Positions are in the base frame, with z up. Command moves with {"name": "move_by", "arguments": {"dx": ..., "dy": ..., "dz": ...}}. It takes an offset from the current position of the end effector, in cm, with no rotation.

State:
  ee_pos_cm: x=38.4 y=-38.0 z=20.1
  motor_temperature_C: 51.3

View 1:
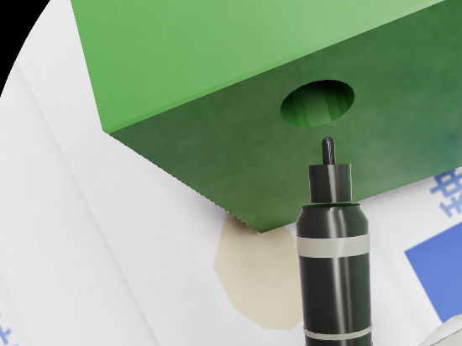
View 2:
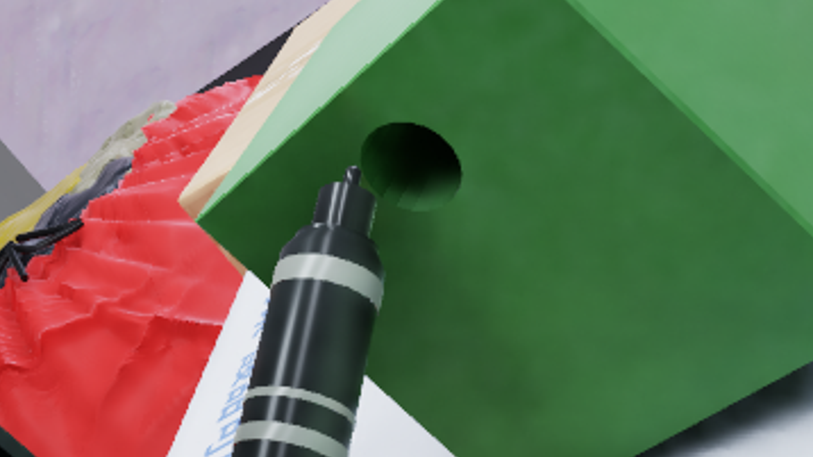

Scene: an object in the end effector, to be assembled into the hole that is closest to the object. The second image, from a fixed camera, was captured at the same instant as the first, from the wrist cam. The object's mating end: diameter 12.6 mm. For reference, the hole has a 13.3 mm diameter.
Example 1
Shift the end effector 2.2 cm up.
{"name": "move_by", "arguments": {"dx": 0.0, "dy": 0.0, "dz": 2.2}}
